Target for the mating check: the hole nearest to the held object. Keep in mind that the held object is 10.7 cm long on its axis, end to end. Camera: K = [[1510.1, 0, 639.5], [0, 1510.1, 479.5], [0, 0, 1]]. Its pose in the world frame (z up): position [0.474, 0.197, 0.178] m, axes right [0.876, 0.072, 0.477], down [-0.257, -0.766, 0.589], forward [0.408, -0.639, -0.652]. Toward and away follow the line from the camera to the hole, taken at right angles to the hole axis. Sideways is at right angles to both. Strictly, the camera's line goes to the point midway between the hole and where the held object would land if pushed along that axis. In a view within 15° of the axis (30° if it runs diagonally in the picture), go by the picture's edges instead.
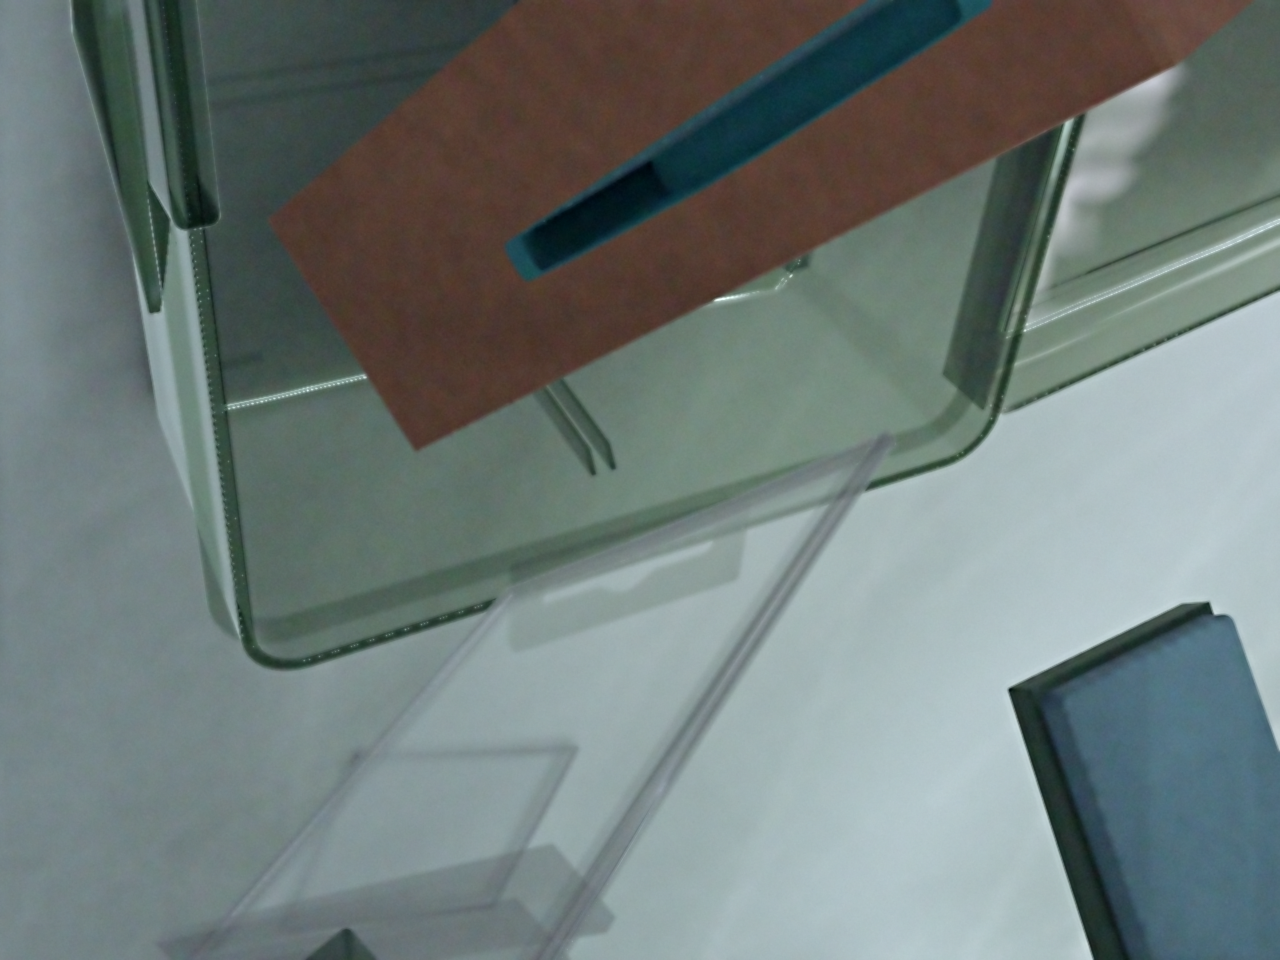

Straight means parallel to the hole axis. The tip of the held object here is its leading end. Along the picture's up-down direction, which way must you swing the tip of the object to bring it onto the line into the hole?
Downward
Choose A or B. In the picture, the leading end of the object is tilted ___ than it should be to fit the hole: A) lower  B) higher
B
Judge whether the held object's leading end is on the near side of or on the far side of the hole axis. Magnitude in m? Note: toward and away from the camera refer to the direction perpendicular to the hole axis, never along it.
0.0226 m to the far side
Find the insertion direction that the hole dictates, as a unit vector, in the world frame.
[0.91, 0.00, -0.42]
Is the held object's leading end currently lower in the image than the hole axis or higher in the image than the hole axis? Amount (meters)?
0.0253 m lower
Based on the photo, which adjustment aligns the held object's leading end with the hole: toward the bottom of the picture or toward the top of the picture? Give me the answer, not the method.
Up
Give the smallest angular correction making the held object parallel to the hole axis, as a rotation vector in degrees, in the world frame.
[0, -10, -1]
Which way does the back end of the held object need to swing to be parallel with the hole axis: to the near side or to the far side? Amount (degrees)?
6° to the far side
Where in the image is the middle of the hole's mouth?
(708, 147)
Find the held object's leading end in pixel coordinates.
(681, 522)
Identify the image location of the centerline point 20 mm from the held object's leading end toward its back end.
(581, 660)
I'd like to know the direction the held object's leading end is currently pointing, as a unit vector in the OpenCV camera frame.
[0.44, -0.56, 0.70]
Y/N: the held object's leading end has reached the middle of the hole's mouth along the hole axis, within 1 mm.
No
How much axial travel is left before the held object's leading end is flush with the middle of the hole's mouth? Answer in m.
0.0081 m
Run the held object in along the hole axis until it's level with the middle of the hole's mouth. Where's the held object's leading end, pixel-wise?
(729, 481)
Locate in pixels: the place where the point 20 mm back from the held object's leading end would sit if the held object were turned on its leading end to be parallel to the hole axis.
(546, 640)
